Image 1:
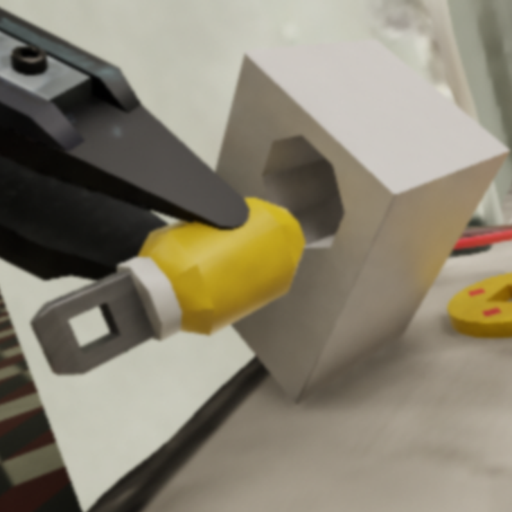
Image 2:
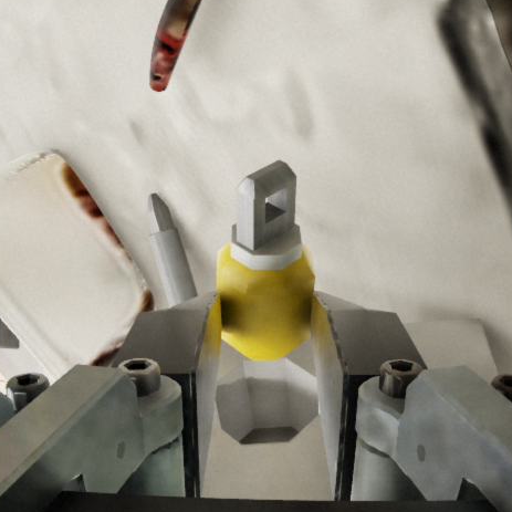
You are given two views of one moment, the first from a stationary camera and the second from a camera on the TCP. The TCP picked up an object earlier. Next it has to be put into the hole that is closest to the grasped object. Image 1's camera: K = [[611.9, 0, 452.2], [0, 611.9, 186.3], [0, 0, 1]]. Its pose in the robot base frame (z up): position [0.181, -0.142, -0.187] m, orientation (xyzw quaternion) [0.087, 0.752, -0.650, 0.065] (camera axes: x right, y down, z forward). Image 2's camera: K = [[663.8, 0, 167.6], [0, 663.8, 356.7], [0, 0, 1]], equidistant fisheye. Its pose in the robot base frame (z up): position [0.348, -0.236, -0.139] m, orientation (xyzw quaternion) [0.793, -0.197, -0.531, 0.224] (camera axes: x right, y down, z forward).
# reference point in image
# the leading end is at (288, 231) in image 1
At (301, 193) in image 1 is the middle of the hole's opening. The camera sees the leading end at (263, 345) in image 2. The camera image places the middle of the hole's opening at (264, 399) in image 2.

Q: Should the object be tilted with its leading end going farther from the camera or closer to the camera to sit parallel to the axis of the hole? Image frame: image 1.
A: Farther
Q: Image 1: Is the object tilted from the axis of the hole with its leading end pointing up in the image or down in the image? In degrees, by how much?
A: 4 degrees up
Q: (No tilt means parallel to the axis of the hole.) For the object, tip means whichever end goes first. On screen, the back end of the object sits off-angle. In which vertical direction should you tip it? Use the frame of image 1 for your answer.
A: Up
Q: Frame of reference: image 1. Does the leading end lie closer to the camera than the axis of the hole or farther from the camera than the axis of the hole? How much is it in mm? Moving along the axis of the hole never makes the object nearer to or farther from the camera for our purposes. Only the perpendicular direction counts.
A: 4 mm closer
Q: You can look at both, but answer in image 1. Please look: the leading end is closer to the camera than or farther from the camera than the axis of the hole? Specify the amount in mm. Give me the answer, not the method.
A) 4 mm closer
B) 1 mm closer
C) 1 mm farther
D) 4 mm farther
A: A
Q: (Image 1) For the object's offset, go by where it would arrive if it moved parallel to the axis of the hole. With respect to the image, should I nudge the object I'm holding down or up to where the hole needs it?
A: up
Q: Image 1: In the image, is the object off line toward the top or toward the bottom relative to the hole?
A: Toward the bottom
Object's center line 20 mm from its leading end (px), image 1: (200, 273)
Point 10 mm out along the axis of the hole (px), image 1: (264, 205)
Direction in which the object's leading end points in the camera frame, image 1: [0.62, -0.33, 0.71]
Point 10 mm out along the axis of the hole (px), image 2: (260, 370)
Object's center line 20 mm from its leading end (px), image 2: (265, 278)
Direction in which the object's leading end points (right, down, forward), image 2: [0.08, 0.69, 0.72]
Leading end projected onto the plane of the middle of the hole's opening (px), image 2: (266, 372)
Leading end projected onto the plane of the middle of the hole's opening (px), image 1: (323, 218)
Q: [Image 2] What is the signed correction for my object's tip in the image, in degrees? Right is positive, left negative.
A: 7°
